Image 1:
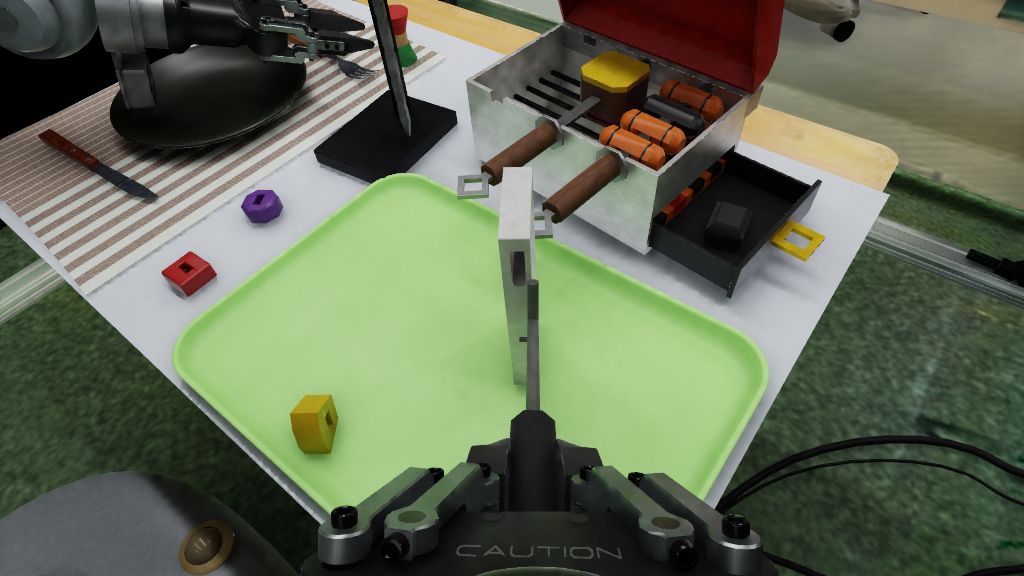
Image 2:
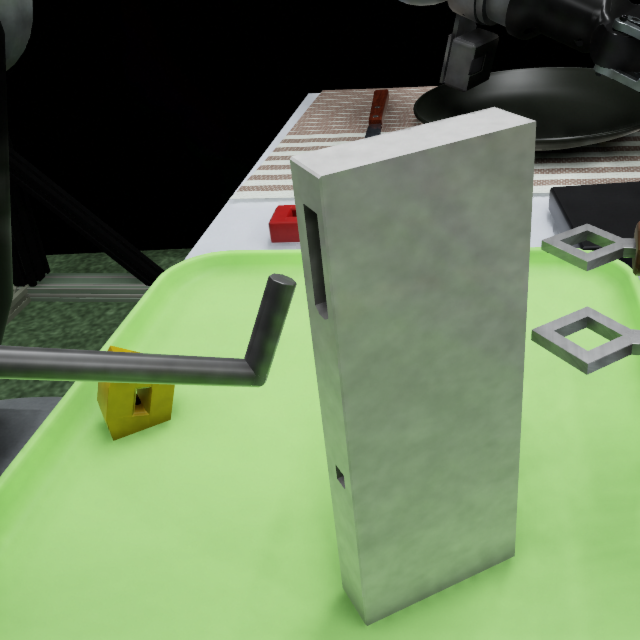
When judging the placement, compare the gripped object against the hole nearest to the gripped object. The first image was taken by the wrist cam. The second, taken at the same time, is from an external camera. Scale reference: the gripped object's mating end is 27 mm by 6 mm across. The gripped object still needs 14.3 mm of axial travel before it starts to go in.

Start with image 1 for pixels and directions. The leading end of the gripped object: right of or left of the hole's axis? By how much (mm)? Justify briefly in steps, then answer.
Leading end at (533, 301), hole at (518, 269)
Gap along the axis ≈ 14.3 mm
Pushed straight in, it lands at (533, 281)
Its miss has a component of 15.7 px right
Scale that way ≈ 1.83 px/mm
Offset = 15.7 / 1.83 = 8.6 mm
=> 8.6 mm right
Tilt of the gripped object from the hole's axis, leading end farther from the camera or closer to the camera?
Farther
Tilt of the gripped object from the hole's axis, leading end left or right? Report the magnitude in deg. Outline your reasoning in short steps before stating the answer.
Leading end at (533, 301)
50 mm back along its center line: (532, 351)
If it were straight, that would be at (530, 383)
The difference has a component of 0.4 px right
At about 2.12 px/mm, that's 0.4 / 2.12 = 0.2 mm
Its back end leans asin(0.2 / 50) = 0° that way
=> 0°
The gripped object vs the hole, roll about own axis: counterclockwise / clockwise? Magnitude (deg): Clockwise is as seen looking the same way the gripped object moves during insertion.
1° clockwise
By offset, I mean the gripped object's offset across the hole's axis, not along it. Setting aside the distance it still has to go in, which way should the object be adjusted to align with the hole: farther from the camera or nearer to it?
Nearer
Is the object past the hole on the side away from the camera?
Yes
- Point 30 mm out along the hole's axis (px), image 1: (516, 314)
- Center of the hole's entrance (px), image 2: (316, 265)
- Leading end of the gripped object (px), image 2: (278, 334)
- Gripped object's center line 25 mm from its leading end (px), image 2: (174, 326)
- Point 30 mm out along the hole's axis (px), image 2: (194, 301)
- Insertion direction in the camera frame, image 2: [0.90, -0.29, 0.31]
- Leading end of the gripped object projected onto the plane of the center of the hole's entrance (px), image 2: (334, 315)
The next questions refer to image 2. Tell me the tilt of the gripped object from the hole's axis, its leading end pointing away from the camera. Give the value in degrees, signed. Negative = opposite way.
+15
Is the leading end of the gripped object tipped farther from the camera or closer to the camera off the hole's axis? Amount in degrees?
15° farther
